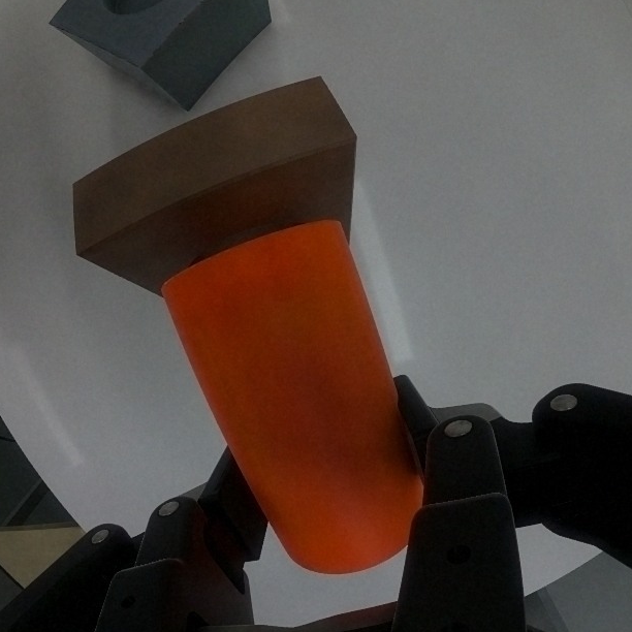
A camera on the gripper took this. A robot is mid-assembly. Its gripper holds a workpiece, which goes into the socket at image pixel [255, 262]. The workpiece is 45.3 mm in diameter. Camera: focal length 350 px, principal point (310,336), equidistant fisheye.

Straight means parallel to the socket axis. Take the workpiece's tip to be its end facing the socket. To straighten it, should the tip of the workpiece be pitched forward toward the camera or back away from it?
The tip should be pitched back away from the camera.
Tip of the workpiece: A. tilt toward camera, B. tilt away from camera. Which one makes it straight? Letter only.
B
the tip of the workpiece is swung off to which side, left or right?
left
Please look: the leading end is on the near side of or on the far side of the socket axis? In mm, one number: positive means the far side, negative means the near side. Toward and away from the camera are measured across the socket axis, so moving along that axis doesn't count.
-28.0
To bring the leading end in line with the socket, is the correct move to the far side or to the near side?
far side
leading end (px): (249,254)
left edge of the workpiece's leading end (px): (164,289)
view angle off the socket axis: 68 deg
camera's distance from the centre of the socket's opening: 11.4 cm
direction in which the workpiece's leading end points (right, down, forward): [-0.34, -0.92, -0.18]
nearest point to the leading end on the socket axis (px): (263,287)
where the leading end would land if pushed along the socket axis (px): (240,223)
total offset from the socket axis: 28.1 mm
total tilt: 18 deg
